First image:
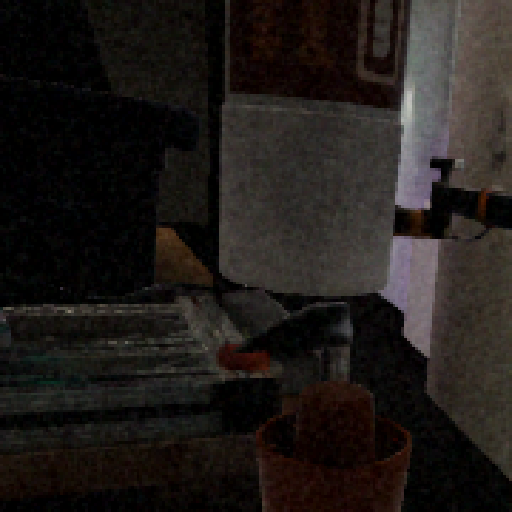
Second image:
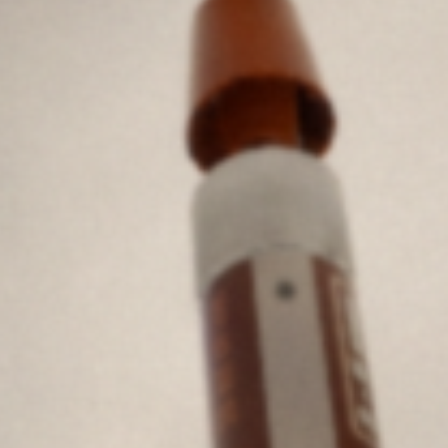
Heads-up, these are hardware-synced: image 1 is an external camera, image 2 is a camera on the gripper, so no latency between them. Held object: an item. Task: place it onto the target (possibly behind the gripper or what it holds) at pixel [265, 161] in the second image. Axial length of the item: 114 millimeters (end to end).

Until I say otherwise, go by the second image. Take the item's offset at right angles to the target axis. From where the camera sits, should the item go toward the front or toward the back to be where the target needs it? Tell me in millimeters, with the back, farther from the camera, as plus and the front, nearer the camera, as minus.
+4.3 mm
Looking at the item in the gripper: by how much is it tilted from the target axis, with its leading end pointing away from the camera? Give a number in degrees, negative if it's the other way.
-2
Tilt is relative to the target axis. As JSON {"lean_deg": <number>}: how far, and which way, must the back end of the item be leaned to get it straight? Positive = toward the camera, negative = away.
{"lean_deg": 2}
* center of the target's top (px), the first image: (337, 390)
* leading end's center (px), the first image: (304, 278)
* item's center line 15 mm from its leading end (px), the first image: (313, 127)
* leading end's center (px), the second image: (266, 204)
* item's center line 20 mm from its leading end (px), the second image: (280, 326)
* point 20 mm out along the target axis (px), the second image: (281, 270)
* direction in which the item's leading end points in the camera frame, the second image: [0.02, -0.79, 0.61]
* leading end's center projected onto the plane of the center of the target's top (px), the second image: (256, 135)
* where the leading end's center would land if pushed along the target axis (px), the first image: (302, 393)
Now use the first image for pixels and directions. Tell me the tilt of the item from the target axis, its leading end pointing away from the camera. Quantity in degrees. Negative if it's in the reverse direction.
1
